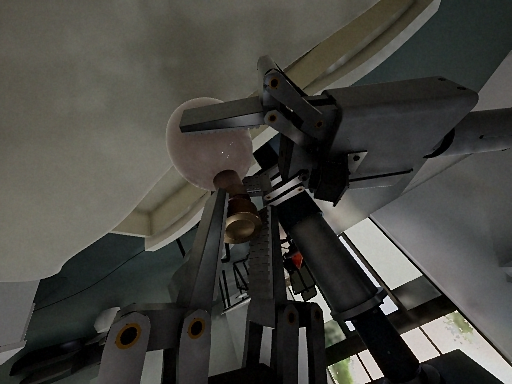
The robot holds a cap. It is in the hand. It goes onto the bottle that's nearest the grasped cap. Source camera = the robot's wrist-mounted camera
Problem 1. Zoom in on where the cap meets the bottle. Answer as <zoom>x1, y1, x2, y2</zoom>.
<zoom>180, 170, 280, 270</zoom>
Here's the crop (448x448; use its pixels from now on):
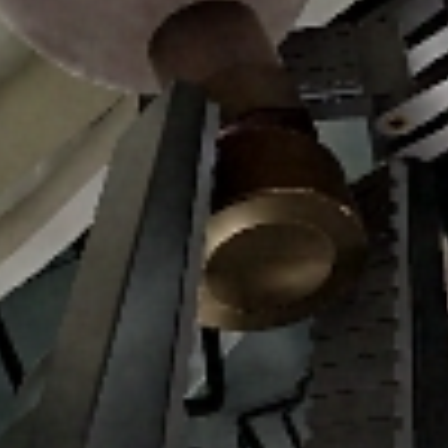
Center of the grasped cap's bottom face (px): [255, 198]
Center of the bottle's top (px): [254, 152]
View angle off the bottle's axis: 57°
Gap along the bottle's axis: 9 mm
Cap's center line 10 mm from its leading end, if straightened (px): [277, 252]
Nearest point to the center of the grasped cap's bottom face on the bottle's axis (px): [273, 197]
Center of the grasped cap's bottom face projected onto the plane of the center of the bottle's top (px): [236, 153]

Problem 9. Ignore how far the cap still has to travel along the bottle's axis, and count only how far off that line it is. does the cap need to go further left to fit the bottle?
no

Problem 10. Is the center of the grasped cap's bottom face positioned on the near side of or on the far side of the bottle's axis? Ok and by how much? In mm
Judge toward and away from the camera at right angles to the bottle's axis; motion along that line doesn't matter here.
Near side, 2 mm

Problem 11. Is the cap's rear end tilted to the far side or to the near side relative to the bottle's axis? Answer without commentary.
Near side

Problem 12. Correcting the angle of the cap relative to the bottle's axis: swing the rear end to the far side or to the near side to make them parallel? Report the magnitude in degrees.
Far side, 17°

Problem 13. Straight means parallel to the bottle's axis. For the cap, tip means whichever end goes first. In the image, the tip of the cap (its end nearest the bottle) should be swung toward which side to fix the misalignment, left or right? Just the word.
left
